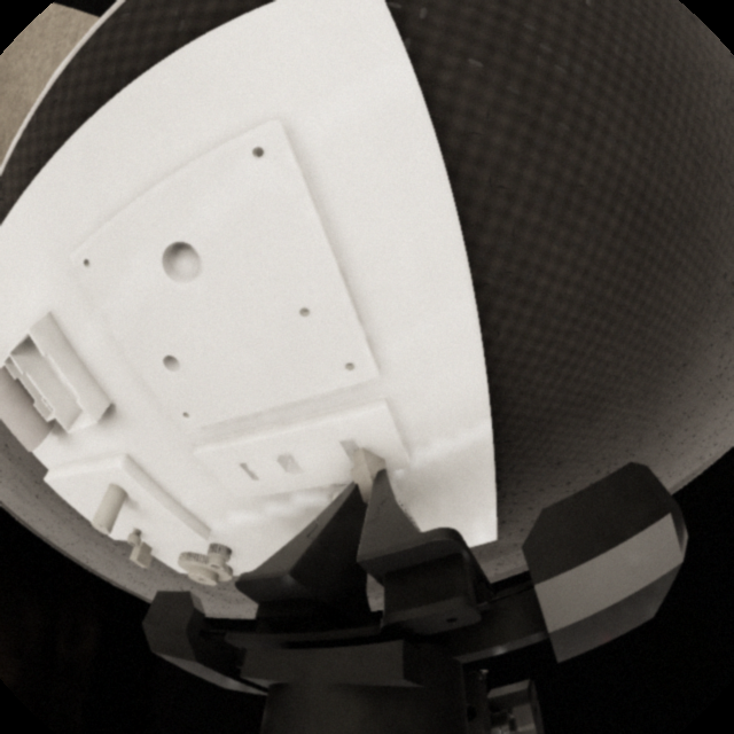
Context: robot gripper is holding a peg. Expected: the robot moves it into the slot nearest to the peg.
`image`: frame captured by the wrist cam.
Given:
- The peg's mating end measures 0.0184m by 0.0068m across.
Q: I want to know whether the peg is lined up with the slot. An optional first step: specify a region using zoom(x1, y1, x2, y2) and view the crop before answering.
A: zoom(330, 410, 450, 530)
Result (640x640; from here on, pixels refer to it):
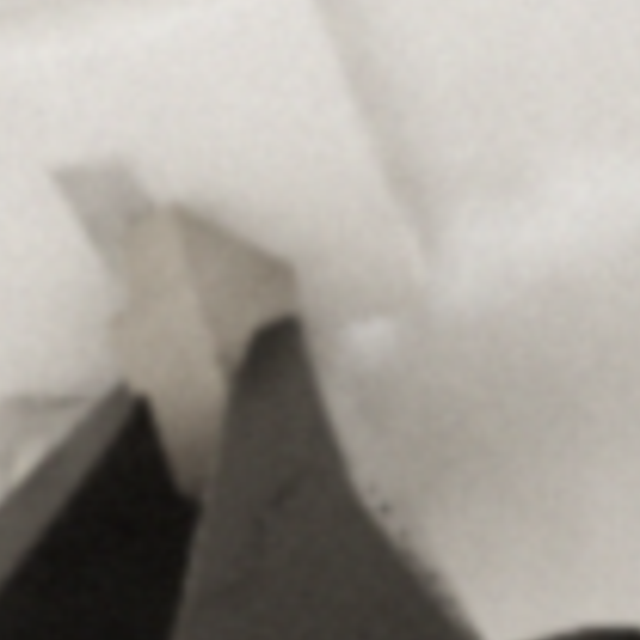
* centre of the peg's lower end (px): (209, 249)
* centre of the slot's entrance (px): (121, 225)
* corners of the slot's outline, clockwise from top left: (48, 171), (124, 153), (190, 275), (119, 291)
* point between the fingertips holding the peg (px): (242, 362)
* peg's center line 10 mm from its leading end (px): (223, 338)
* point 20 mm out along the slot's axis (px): (122, 391)
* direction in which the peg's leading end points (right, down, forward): [-0.13, -0.66, 0.74]
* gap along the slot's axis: 4.1 mm
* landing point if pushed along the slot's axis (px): (207, 217)
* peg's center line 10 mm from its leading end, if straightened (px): (213, 331)
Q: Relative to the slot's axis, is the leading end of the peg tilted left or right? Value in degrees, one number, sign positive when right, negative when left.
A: -5.4
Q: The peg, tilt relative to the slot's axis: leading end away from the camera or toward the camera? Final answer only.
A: toward
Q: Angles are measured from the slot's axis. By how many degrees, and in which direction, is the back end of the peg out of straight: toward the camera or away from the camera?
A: 7.2°, away from the camera
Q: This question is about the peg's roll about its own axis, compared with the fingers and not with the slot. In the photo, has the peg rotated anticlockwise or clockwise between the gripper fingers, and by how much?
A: It has rotated 12.0° anticlockwise between the fingers.
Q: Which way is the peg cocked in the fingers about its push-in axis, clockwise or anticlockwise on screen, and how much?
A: anticlockwise, 12.0°
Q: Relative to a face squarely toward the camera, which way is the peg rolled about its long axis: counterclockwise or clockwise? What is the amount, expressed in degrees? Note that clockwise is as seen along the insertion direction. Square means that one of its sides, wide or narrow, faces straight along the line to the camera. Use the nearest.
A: 34.6° counterclockwise
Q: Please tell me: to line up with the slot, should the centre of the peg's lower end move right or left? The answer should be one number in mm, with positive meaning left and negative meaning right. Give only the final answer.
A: 8.4
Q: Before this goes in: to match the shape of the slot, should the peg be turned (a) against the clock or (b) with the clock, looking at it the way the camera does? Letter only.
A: b
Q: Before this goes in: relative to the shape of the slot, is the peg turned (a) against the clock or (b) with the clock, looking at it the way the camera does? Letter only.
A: a
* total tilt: 8.9°
